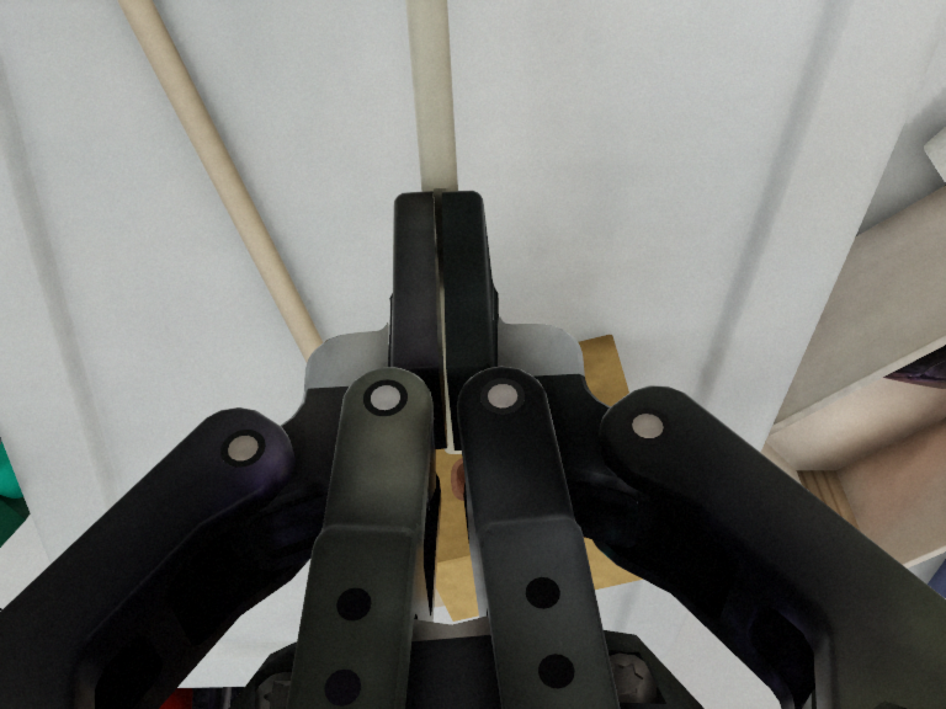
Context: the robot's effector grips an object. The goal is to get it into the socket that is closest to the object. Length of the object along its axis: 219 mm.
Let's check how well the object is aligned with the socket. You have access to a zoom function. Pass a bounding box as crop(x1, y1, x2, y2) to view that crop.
crop(420, 390, 600, 570)
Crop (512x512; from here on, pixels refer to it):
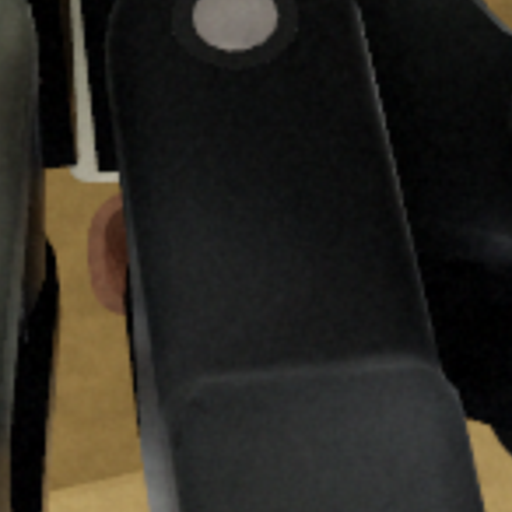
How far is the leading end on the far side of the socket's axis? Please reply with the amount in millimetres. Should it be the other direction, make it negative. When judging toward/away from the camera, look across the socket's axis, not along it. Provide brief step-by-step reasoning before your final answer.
Leading end at (108, 151), socket at (167, 244)
Gap along the axis ≈ 22.3 mm
Pushed straight in, it lands at (175, 323)
Its miss has a component of 76.4 px toward the camera
Scale that way ≈ 10.1 px/mm
Offset = 76.4 / 10.1 = 7.6 mm
So: -7.6
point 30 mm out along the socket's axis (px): (75, 5)
